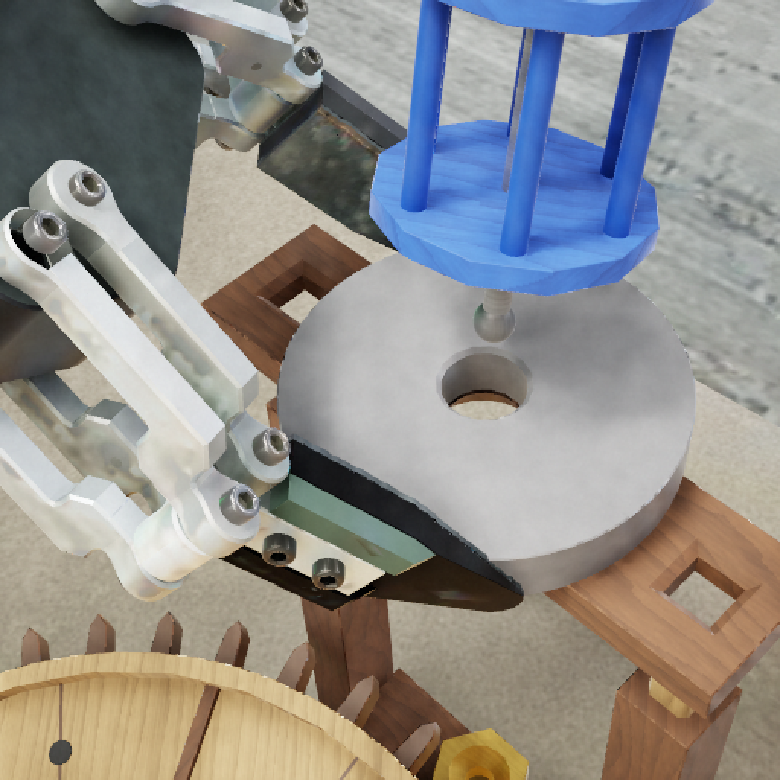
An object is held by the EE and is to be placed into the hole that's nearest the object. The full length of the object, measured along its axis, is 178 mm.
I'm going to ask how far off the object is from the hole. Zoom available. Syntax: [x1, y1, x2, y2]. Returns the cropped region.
[370, 180, 630, 440]
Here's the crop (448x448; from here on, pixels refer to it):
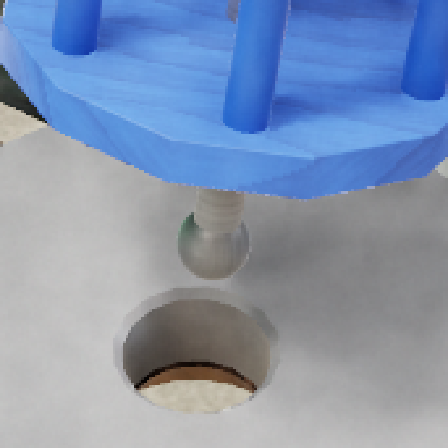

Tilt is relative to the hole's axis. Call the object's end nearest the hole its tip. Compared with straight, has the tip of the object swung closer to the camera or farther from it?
closer

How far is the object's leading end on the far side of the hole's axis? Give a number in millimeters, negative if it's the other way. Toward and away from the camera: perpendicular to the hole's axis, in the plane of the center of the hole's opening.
1.2

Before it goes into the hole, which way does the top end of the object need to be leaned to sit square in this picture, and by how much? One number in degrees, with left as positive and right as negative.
7°
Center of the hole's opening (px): [196, 350]
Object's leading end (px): [208, 273]
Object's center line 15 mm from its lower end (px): [227, 157]
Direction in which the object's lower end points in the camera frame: [-0.09, 0.78, 0.62]
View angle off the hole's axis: 40°
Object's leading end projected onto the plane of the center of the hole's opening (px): [207, 342]
